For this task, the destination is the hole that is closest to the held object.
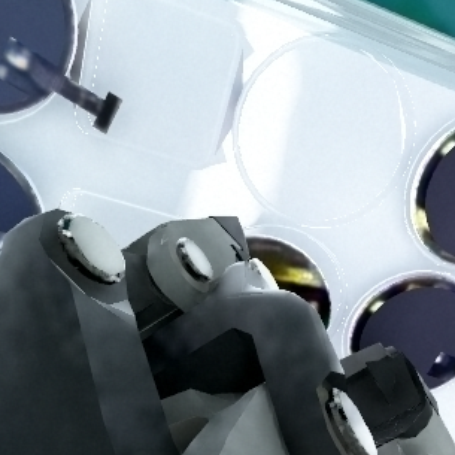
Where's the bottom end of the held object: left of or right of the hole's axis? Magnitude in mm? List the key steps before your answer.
Leading end at (253, 308), hole at (268, 302)
Gap along the axis ≈ 5.7 mm
Pushed straight in, it lands at (252, 299)
Its miss has a component of 15.2 px left
Scale that way ≈ 3.24 px/mm
Offset = 15.2 / 3.24 = 4.7 mm
So: 4.7 mm left
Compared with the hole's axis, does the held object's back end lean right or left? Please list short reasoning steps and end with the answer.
Leading end at (253, 308)
10 mm back along its center line: (251, 323)
If it were straight, that would be at (254, 323)
The difference has a component of 2.9 px left
At about 3.64 px/mm, that's 2.9 / 3.64 = 0.8 mm
Its back end leans asin(0.8 / 10) = 5° that way, so its leading end points right
So: left
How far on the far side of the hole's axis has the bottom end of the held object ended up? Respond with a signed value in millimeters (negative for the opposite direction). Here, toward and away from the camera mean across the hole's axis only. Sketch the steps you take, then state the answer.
Leading end at (253, 308), hole at (268, 302)
Gap along the axis ≈ 5.7 mm
Pushed straight in, it lands at (252, 299)
Its miss has a component of 4.5 px towards the camera
Scale that way ≈ 2.92 px/mm
Offset = 4.5 / 2.92 = 1.5 mm
So: -1.5
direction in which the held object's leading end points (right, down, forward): [-0.01, -0.37, 0.93]
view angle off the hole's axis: 26°
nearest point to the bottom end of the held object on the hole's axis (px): (269, 310)
